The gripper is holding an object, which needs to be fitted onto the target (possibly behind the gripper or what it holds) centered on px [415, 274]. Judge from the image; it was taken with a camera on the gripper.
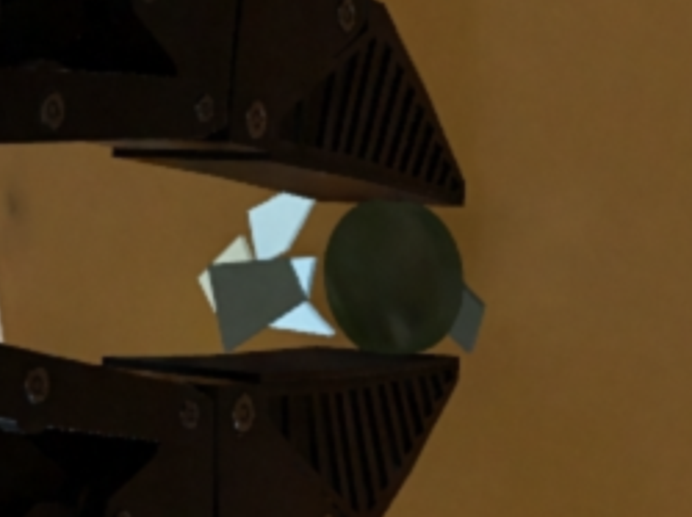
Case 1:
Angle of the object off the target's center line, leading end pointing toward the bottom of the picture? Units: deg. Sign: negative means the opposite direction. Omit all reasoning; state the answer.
2.2
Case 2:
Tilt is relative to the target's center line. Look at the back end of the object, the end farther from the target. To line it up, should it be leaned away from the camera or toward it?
Toward it
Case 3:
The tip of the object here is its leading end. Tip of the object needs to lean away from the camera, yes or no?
Yes
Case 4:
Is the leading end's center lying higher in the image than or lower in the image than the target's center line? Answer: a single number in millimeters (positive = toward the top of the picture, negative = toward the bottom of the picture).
0.1
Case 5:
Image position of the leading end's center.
(404,276)
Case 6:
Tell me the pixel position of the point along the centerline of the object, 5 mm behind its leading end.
(385,278)
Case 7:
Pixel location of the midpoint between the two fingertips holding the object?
(386,277)
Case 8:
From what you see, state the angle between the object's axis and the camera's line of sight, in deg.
39.4
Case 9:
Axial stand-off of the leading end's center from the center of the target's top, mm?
4.9 mm
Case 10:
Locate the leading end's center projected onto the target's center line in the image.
(402,276)
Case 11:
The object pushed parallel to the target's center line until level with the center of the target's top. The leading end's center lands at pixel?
(417,273)
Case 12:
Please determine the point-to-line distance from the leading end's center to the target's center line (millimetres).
0.4
